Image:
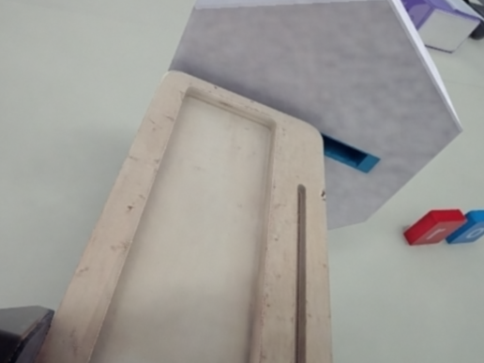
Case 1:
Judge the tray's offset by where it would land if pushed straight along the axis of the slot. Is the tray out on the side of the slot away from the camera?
No

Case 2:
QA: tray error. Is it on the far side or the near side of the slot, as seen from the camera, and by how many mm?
Near side, 13.2 mm

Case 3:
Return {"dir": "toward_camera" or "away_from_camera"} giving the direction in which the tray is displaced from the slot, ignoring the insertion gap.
{"dir": "toward_camera"}

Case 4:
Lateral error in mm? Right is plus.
-20.4 mm

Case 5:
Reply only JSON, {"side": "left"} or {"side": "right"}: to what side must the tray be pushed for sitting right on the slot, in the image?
{"side": "right"}
